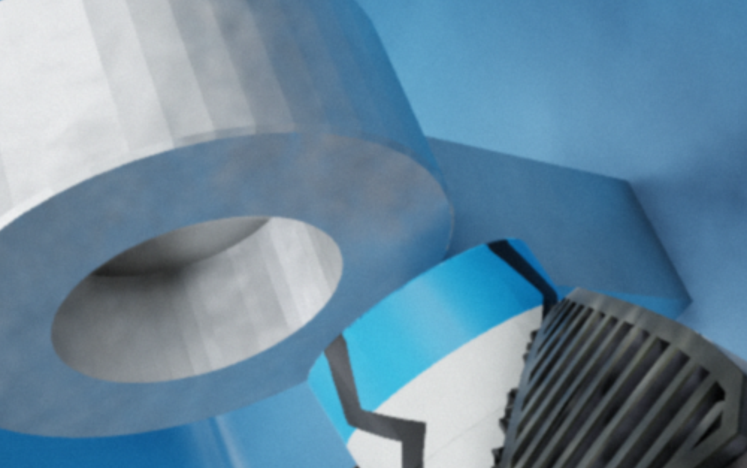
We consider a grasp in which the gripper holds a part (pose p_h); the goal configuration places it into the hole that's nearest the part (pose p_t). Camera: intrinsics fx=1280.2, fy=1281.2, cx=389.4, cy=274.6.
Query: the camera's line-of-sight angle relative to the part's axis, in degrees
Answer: 77°

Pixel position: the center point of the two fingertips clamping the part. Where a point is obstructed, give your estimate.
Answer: [490, 352]

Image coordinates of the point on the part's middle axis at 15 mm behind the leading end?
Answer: [496, 435]

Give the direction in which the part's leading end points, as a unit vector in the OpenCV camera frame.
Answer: [-0.53, -0.80, 0.27]

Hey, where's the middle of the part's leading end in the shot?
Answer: [417, 314]

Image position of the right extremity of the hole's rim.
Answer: [341, 254]

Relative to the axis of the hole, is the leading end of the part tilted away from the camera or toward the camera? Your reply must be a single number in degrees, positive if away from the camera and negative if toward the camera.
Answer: -11

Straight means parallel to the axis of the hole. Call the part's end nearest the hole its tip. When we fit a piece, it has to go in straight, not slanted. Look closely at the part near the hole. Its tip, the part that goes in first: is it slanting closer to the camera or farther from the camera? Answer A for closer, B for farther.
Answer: A

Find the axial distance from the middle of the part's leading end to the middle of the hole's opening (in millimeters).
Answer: 11 mm

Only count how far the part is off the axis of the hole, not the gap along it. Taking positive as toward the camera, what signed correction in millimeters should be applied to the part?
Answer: -3 mm

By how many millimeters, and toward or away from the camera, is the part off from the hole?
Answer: 3 mm toward the camera.

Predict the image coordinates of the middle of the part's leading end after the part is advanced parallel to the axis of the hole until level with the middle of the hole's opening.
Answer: [380, 227]

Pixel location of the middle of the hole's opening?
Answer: [201, 305]

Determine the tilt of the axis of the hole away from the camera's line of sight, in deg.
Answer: 61°
